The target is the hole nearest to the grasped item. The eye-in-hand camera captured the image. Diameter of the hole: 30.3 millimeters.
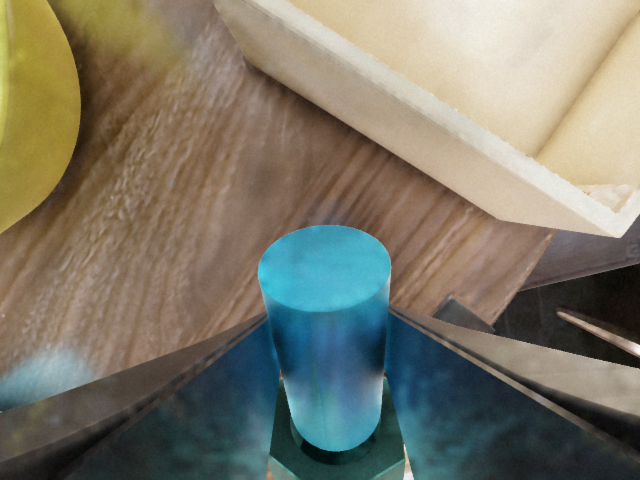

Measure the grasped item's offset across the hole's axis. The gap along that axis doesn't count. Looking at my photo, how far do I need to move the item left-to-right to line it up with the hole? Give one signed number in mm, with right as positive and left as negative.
-0.6 mm
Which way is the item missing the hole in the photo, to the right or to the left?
It's missing it to the right.
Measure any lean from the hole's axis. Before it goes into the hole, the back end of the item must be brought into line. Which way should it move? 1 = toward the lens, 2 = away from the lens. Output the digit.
2
